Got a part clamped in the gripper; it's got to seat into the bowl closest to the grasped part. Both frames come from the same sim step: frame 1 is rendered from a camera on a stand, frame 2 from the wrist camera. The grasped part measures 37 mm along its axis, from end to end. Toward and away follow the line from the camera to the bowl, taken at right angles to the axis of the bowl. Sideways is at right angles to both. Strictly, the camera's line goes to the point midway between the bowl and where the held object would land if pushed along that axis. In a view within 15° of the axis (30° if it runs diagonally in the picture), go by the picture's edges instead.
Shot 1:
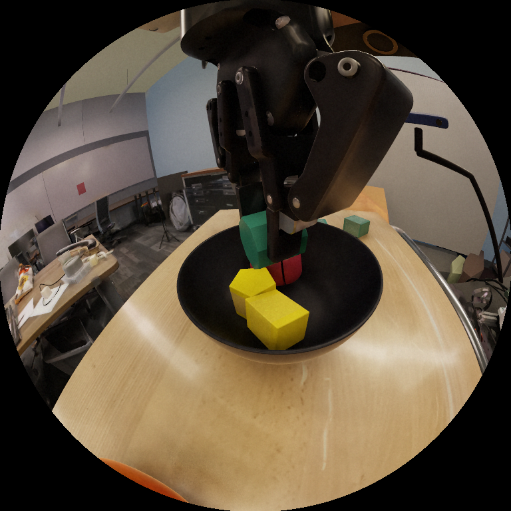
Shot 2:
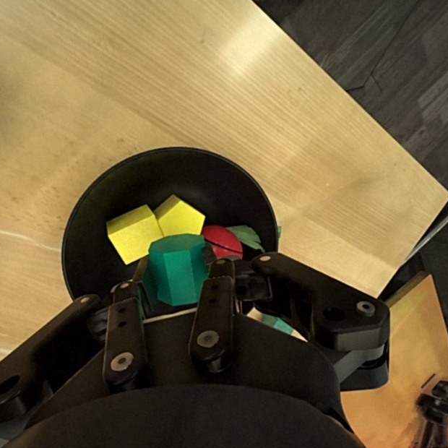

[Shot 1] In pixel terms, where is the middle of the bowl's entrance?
(279, 256)
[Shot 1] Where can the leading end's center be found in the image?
(271, 255)
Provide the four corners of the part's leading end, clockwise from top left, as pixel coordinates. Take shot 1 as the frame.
(245, 255), (286, 242), (297, 255), (254, 270)
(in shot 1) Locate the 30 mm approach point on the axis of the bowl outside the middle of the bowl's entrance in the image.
(277, 223)
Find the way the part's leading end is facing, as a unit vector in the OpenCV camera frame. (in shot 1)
[0.07, 0.72, 0.69]
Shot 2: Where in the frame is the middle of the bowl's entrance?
(181, 263)
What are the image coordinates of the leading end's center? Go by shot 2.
(180, 257)
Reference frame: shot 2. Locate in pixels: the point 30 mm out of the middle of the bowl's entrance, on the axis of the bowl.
(190, 280)
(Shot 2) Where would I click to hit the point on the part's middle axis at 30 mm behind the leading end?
(180, 274)
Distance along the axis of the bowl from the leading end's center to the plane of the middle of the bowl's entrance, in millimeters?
4.2 mm
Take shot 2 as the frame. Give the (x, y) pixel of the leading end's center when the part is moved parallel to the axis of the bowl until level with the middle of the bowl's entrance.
(179, 255)
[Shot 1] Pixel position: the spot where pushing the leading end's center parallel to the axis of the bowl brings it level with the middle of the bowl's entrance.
(272, 259)
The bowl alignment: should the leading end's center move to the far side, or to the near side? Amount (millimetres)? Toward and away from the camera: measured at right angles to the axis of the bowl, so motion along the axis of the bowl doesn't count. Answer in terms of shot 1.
far side, 3.8 mm
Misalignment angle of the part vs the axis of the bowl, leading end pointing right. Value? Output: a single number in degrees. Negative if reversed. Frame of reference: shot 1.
-3
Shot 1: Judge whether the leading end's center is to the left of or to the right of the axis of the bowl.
left
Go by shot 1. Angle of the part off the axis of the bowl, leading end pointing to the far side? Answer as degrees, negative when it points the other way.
+11
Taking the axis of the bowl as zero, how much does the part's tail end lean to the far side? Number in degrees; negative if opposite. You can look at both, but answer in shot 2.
-6
